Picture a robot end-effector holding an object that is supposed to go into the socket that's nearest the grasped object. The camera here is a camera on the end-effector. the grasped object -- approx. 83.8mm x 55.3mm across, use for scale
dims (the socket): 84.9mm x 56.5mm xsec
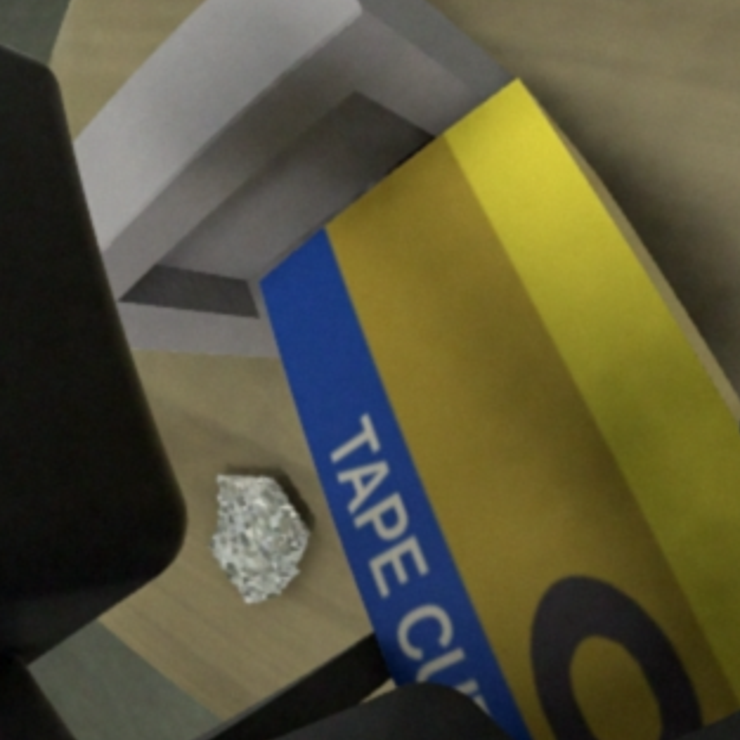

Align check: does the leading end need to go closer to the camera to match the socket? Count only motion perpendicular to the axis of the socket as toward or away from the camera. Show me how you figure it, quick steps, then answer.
Leading end at (438, 226), socket at (296, 226)
Gap along the axis ≈ 10.1 mm
Pushed straight in, it lands at (424, 196)
Its miss has a component of 24.3 px farther from the camera
Scale that way ≈ 1.75 px/mm
Offset = 24.3 / 1.75 = 13.9 mm
So: Yes
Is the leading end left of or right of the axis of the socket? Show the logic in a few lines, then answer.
Leading end at (438, 226), socket at (296, 226)
Gap along the axis ≈ 10.1 mm
Pushed straight in, it lands at (424, 196)
Its miss has a component of 129.6 px right
Scale that way ≈ 3.77 px/mm
Offset = 129.6 / 3.77 = 34.4 mm
So: Right
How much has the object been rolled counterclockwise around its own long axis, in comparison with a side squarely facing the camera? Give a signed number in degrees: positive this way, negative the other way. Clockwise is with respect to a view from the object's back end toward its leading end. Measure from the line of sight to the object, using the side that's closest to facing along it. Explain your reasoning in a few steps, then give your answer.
Across its leading end, its midline runs from (325, 312) to (565, 135)
Square to the camera, that would run from (301, 294) to (577, 162)
So it's rolled about 18° counterclockwise
So: +18
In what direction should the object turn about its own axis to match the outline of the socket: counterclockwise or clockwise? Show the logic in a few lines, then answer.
Across its leading end, its midline runs from (325, 312) to (565, 135)
Matched to the socket, that would run from (330, 314) to (561, 131)
So it's rolled about 3° clockwise
So: Counterclockwise
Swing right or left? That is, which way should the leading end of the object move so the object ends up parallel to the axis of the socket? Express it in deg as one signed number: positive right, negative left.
-1
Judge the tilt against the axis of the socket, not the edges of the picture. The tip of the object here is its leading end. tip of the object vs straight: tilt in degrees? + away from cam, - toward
+13°
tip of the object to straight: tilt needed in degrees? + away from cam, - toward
-13°
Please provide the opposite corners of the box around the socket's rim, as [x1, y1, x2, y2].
[116, 89, 476, 318]
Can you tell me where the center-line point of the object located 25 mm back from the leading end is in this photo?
(472, 297)
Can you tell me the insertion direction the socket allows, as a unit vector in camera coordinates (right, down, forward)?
[-0.43, -0.88, 0.23]
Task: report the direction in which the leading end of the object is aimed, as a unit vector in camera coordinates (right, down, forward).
[-0.40, -0.81, 0.44]
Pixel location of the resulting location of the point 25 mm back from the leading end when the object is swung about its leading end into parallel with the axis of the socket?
(476, 306)
